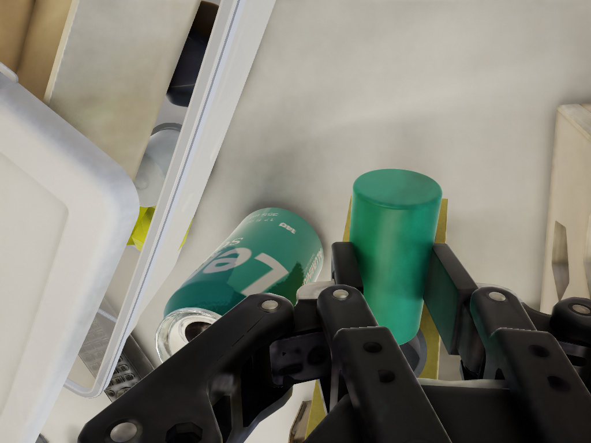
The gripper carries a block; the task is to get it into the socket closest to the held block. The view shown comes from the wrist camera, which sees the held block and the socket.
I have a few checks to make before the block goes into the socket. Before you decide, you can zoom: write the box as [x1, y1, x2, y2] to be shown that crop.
[180, 80, 530, 430]
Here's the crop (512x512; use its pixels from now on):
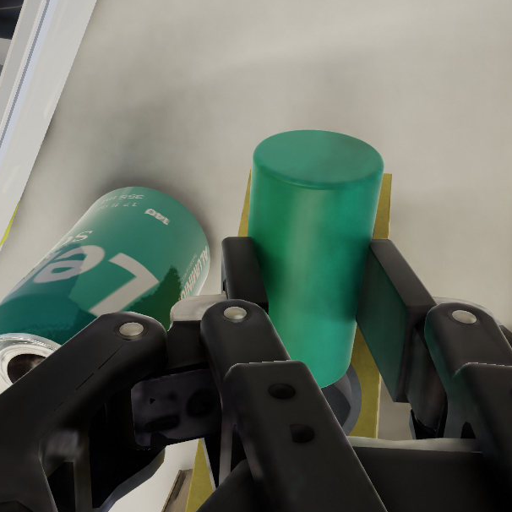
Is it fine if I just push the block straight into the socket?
Not yet. Swing the block's rear end 15° left and 24° toward the camera, pivoting on its leading end. Shift the block 2.0 mm left and 5.0 mm toward the camera. Then slide it straight in.
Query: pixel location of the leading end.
(294, 352)
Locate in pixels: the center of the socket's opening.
(297, 393)
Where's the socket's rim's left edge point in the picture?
(246, 404)
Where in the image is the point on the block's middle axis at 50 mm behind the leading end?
(312, 191)
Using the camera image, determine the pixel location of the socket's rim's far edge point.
(285, 345)
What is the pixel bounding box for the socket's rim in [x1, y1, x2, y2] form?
[245, 344, 351, 447]
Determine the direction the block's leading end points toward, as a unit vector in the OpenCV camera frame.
[0.01, 0.86, 0.51]
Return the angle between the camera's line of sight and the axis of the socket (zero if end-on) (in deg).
19°
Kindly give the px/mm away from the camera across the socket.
3.4
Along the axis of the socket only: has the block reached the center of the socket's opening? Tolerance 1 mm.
No
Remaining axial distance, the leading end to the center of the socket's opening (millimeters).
18.5 mm
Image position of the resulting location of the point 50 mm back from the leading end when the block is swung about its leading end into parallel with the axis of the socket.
(272, 264)
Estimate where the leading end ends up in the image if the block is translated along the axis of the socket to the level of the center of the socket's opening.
(300, 376)
